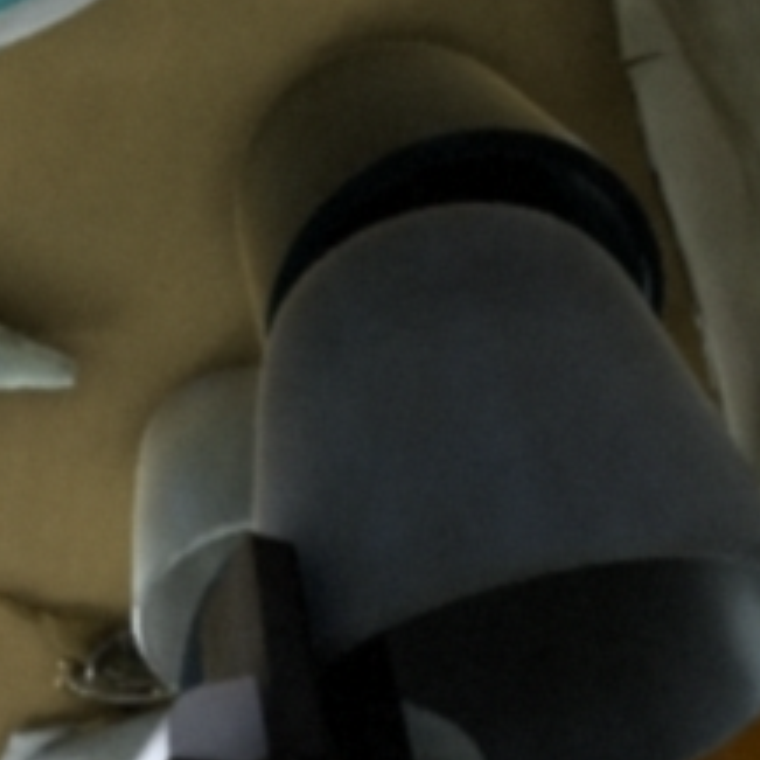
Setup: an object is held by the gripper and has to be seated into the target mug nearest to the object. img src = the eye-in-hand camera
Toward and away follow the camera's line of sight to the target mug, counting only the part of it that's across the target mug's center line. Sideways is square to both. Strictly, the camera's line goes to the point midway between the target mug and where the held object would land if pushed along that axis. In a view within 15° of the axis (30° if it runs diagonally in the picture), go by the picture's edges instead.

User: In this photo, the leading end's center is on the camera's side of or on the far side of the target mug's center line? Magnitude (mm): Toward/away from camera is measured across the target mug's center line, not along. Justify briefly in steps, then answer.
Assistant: Leading end at (451,351), target mug at (477,332)
Gap along the axis ≈ 20.3 mm
Pushed straight in, it lands at (427,307)
Its miss has a component of 46.6 px towards the camera
Scale that way ≈ 3.82 px/mm
Offset = 46.6 / 3.82 = 12.2 mm
So: Camera's side, 12.2 mm
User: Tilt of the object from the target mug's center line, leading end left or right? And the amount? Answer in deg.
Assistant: Right, 10 degrees
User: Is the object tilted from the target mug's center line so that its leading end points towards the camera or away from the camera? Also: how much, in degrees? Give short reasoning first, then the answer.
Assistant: Leading end at (451,351)
50 mm back along its center line: (505,546)
If it were straight, that would be at (530,493)
The difference has a component of 40.0 px away from the camera
At about 4.34 px/mm, that's 40.0 / 4.34 = 9.2 mm
Its back end leans asin(9.2 / 50) = 11° that way, so its leading end points towards the camera
So: Towards, 11 degrees
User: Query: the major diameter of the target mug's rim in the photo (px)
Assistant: 377 px
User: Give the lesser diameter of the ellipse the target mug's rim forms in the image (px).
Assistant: 315 px
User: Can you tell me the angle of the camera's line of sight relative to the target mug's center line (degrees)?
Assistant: 33 degrees
